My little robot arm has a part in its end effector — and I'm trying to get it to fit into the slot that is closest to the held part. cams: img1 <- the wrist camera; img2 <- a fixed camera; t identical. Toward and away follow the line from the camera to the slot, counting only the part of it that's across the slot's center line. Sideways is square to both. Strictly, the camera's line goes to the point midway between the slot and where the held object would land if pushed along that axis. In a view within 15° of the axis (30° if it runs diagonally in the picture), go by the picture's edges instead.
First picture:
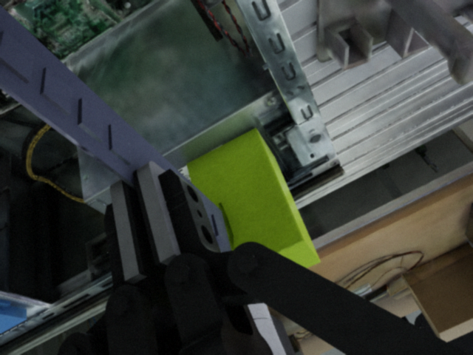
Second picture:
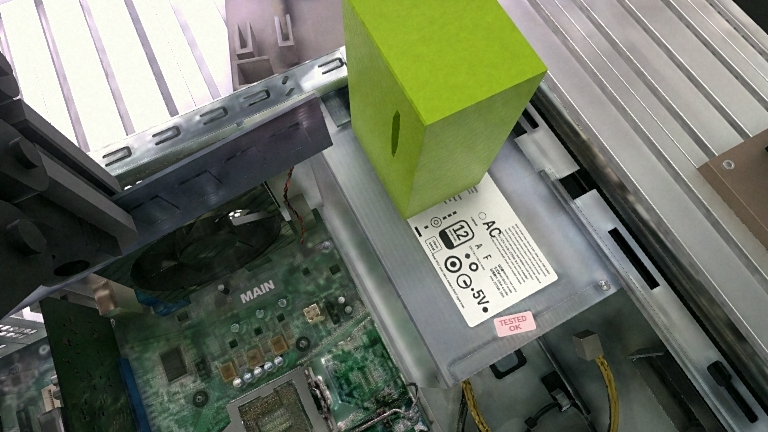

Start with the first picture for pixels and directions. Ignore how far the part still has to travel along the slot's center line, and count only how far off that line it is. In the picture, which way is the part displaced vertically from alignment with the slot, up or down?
Down
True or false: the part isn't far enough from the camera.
True
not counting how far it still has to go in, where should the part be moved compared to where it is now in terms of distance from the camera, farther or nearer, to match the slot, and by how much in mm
farther, 17 mm
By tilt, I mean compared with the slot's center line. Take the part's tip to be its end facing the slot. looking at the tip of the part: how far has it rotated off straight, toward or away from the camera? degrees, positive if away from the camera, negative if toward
-5°
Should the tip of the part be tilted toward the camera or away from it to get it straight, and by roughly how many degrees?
Away from the camera, 5°
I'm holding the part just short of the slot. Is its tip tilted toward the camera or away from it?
Toward the camera.
